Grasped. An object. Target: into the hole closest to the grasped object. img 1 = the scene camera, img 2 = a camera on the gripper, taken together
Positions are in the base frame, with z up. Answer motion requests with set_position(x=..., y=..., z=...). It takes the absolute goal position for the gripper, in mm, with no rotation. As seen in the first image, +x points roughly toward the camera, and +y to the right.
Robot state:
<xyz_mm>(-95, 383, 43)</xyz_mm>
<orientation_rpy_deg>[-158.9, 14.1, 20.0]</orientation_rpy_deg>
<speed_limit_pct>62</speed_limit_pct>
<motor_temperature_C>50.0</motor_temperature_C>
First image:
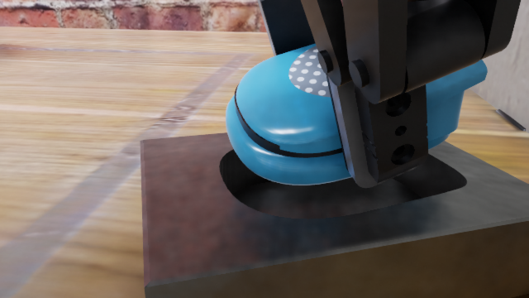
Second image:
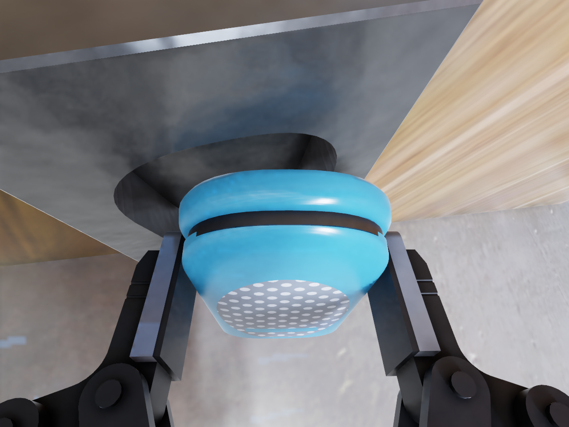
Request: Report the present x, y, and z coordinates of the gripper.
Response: (-95, 383, 43)
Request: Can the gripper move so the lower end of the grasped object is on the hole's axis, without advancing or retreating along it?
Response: set_position(x=-82, y=383, z=43)
